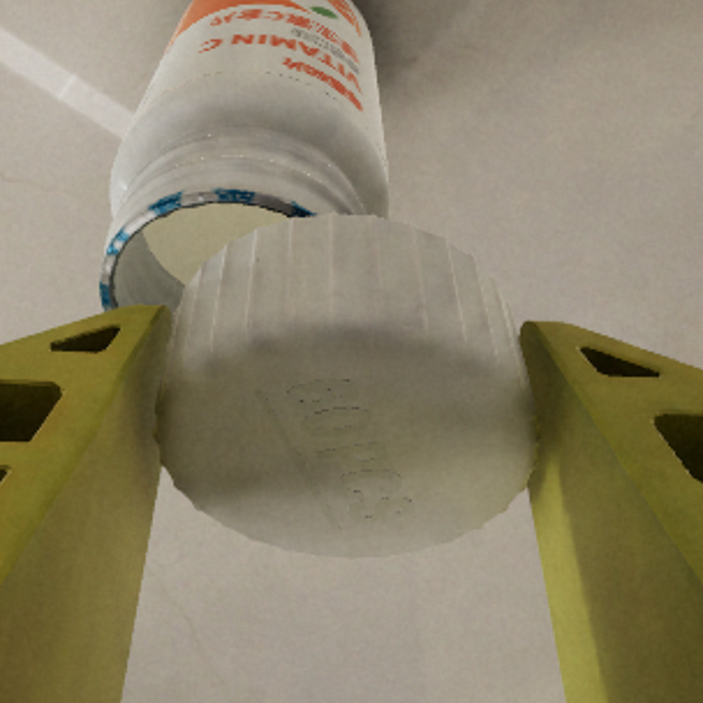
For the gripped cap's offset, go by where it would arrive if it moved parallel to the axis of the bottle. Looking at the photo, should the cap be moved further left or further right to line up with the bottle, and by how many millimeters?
Further left, 14.1 mm

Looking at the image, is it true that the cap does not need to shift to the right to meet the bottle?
Yes

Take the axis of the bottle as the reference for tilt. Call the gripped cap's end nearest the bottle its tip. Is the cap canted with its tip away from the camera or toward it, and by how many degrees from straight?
Tip toward the camera, 3°

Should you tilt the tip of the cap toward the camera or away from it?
away
